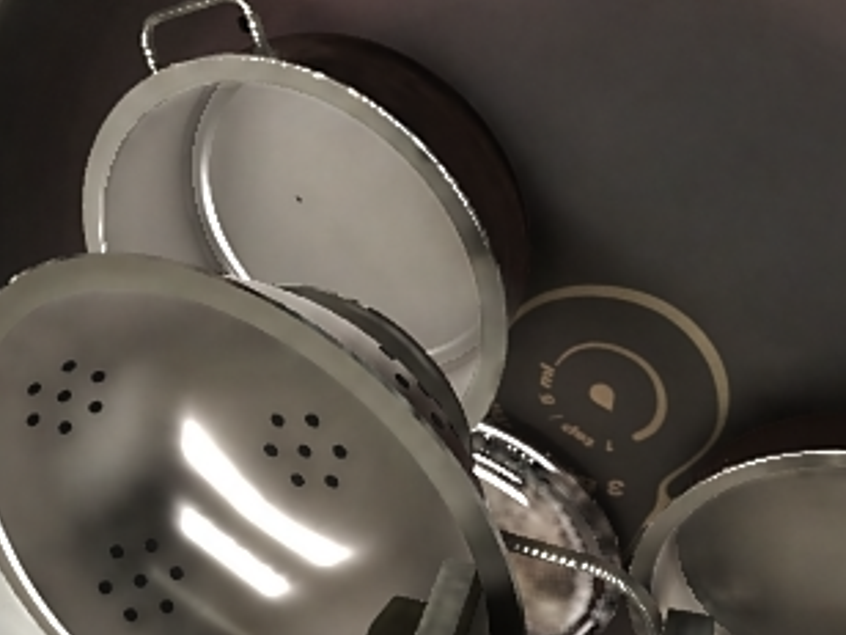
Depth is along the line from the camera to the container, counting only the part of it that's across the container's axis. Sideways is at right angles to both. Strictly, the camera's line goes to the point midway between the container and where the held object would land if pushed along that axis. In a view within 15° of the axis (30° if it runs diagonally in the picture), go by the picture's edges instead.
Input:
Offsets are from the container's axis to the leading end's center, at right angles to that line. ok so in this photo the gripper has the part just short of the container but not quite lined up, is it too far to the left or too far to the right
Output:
too far to the right

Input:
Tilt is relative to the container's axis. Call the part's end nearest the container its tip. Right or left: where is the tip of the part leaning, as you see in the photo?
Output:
right

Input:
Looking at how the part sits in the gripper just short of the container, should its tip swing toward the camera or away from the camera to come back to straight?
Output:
Its tip should swing 5° toward the camera.

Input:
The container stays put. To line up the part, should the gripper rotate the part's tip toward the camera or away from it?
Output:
Rotate the tip 5° toward the camera.
